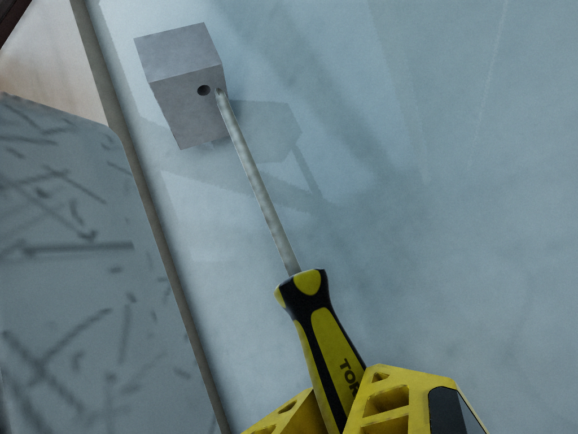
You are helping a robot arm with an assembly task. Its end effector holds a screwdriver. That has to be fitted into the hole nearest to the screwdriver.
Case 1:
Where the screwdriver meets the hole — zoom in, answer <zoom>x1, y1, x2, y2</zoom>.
<zoom>170, 30, 270, 130</zoom>
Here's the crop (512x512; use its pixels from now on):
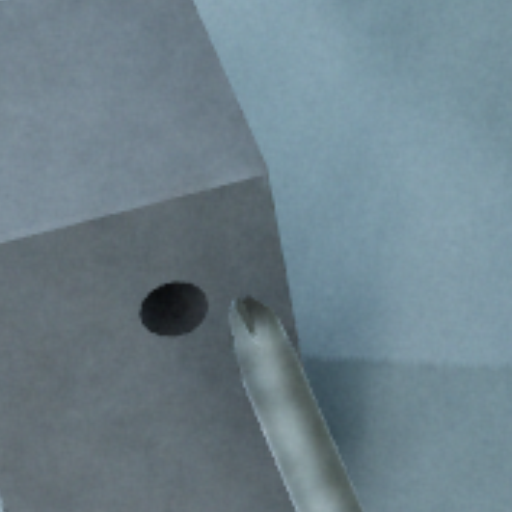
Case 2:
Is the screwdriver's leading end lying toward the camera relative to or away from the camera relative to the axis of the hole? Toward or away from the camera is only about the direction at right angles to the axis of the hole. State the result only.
Toward
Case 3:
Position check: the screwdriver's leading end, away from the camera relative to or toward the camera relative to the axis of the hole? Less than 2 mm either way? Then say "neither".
Toward
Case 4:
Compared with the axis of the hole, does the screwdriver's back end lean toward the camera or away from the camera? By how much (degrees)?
Away, 0.7 degrees
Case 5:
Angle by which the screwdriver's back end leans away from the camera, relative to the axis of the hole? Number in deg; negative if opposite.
0.7
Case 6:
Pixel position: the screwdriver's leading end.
(241, 302)
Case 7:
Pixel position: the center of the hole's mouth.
(174, 309)
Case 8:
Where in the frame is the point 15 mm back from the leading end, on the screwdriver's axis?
(296, 432)
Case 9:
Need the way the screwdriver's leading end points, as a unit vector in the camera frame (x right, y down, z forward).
[-0.39, -0.87, 0.31]
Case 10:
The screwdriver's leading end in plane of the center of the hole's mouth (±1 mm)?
No
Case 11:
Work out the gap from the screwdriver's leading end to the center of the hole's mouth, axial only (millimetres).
5.4 mm
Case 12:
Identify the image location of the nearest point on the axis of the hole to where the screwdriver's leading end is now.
(192, 354)
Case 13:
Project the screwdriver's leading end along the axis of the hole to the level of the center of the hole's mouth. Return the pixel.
(222, 257)
